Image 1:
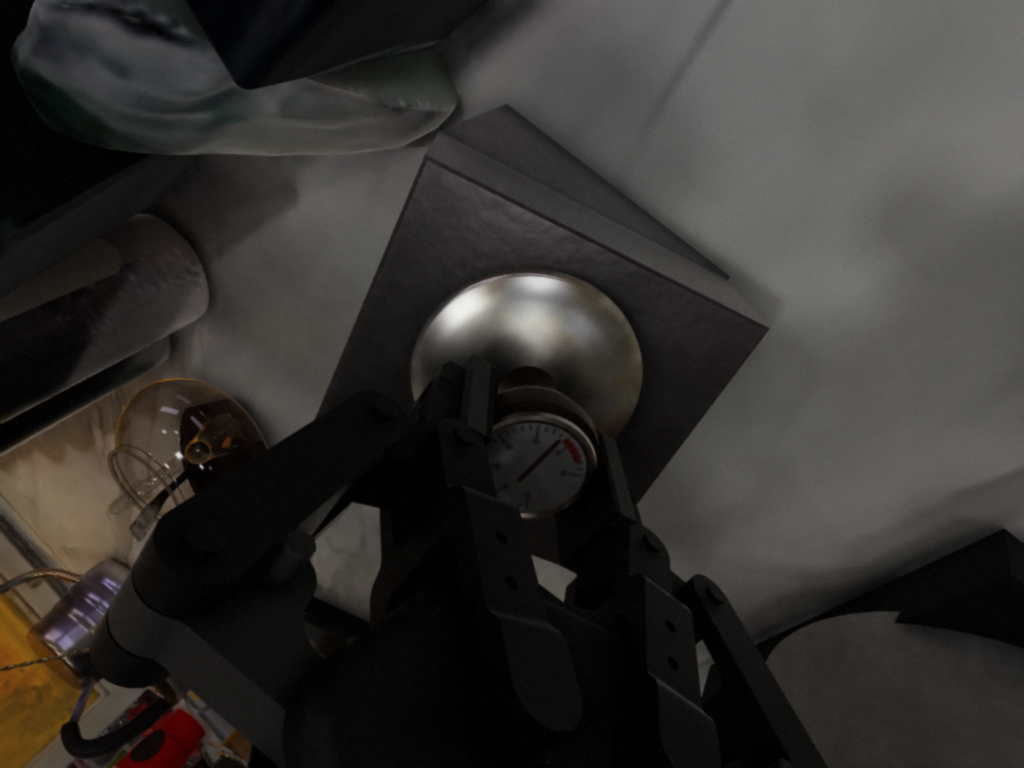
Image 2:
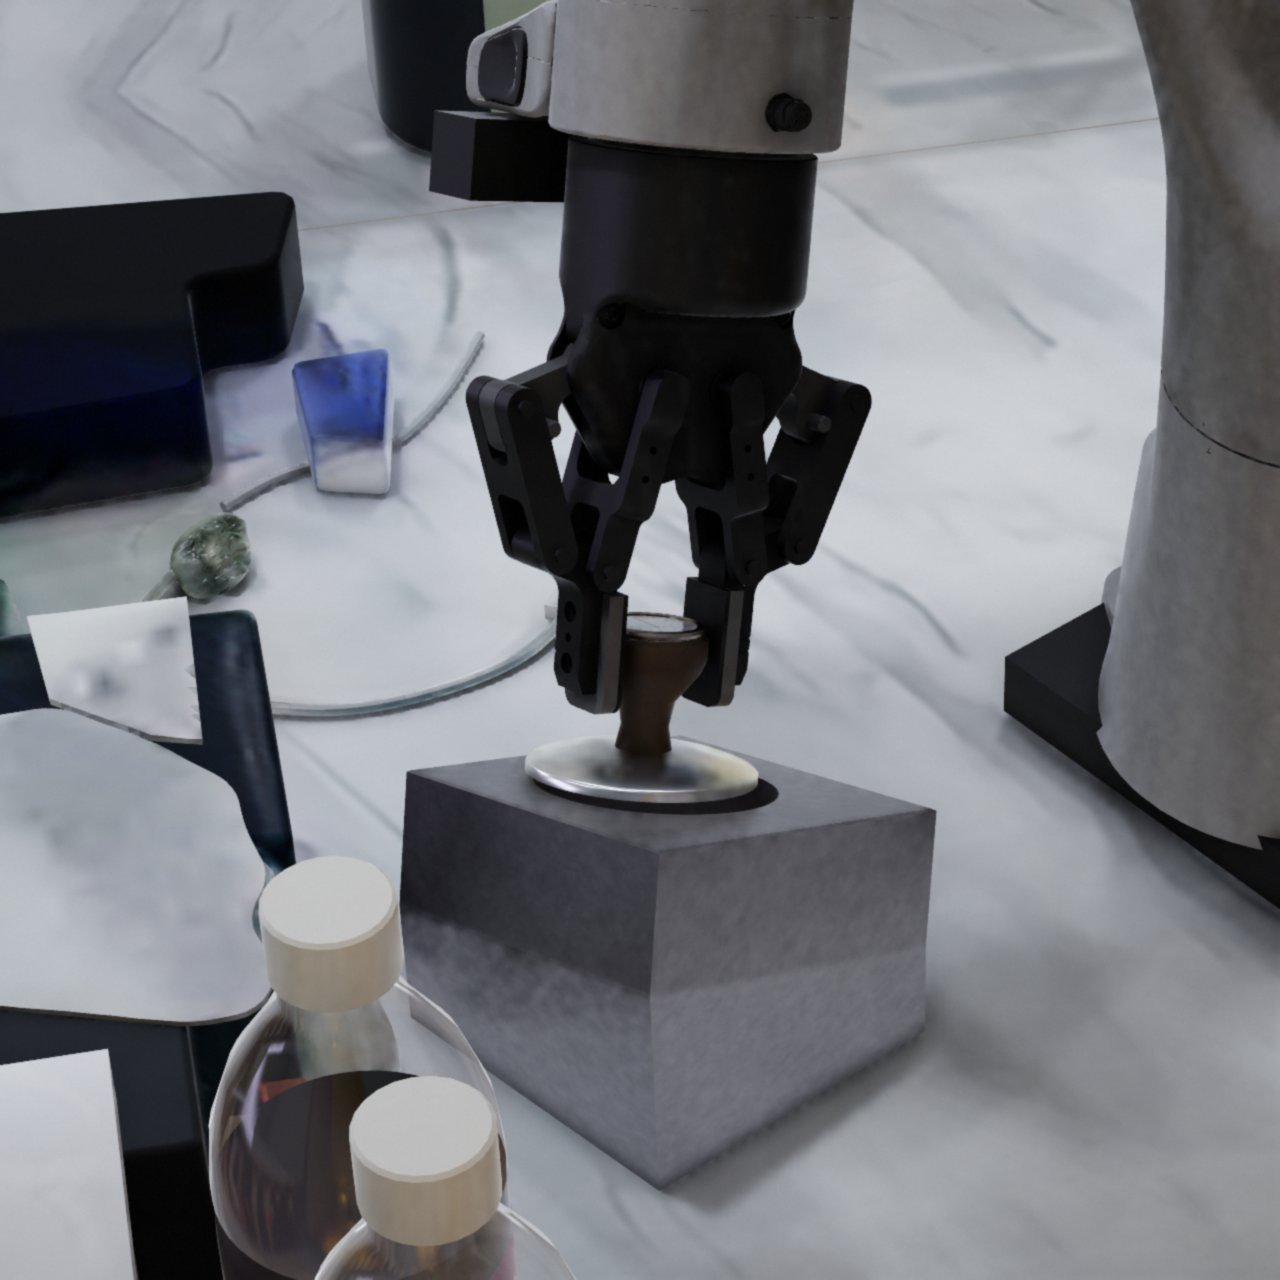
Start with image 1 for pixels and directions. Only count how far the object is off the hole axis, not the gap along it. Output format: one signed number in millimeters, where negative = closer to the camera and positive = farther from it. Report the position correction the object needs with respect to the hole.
5.0
